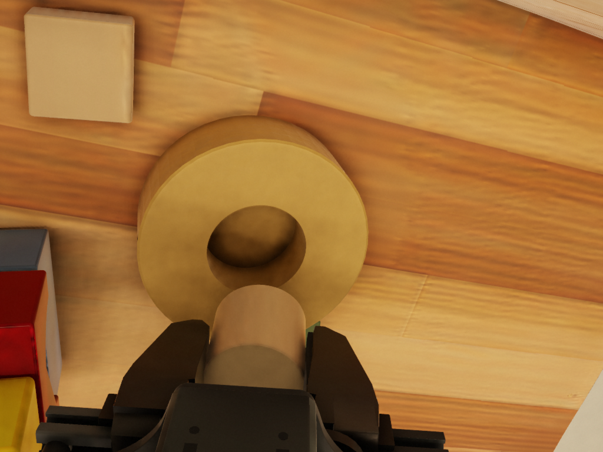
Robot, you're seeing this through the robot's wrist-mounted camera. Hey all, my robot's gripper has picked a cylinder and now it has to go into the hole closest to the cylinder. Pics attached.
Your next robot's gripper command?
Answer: Tilt the cylinder's tail end 13° to the right, pivoting on its leading end. Shift the cylinder 5.6 mm to the right and 16.0 mm toward the viewer. Then slide it straight in.
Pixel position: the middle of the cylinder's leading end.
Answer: (260, 321)
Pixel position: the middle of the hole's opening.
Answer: (257, 250)
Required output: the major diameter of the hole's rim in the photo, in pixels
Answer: 100 px
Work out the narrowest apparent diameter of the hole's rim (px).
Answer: 86 px
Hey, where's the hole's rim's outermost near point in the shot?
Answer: (244, 207)
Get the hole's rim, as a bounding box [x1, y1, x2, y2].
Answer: [206, 205, 305, 293]
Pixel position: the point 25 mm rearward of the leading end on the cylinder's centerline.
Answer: (254, 374)
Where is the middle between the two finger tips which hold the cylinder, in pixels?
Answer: (258, 348)
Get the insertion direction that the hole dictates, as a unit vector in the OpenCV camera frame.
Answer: [-0.22, -0.44, 0.87]
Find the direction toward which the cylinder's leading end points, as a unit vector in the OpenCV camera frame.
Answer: [0.01, -0.49, 0.87]
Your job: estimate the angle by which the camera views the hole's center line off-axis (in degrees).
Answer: 30°
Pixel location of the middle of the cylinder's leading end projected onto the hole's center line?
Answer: (265, 275)
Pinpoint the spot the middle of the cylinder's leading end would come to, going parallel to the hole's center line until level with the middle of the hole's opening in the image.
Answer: (253, 294)
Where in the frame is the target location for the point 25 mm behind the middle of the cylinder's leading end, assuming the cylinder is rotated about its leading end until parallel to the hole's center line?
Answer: (274, 370)
